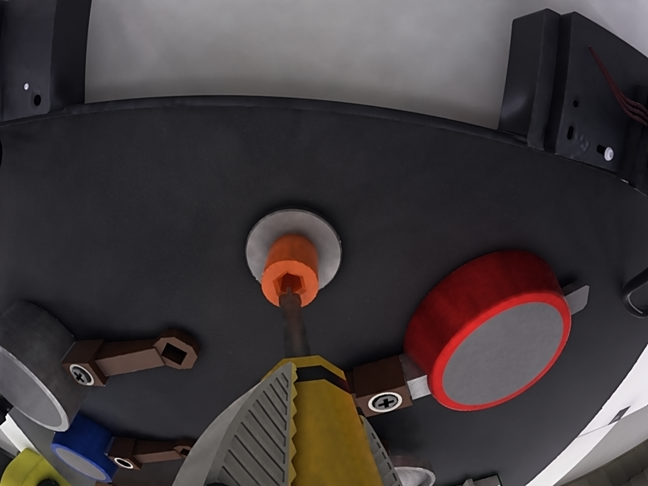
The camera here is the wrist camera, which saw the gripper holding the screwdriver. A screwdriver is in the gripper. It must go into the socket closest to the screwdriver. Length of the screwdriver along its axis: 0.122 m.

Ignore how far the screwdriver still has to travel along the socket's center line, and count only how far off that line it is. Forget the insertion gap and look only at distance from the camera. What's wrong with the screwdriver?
Too far from the camera.
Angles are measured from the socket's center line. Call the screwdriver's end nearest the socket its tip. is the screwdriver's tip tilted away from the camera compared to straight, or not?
yes
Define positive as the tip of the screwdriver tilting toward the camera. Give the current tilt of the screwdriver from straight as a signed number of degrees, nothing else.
-9
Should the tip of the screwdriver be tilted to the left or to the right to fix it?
The tip should be tilted to the right.
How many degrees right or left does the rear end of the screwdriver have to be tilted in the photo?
6° left.
